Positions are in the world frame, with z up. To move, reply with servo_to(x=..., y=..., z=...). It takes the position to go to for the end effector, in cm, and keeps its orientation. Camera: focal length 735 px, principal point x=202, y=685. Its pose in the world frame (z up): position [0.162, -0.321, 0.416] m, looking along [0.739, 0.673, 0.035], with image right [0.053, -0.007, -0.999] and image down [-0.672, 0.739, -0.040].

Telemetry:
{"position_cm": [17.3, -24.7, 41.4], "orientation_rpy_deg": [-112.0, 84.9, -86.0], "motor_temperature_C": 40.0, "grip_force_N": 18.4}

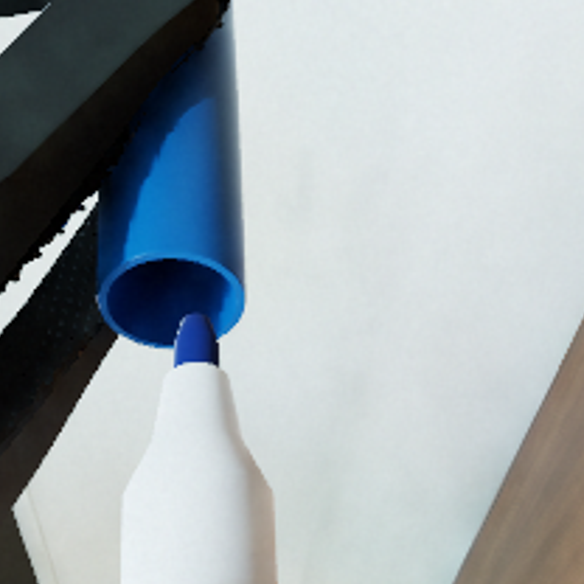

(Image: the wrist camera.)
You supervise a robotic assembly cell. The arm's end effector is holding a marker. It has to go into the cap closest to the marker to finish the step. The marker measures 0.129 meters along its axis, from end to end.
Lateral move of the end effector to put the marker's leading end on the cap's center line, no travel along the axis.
servo_to(x=17.9, y=-24.0, z=41.7)

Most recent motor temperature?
40.0 C
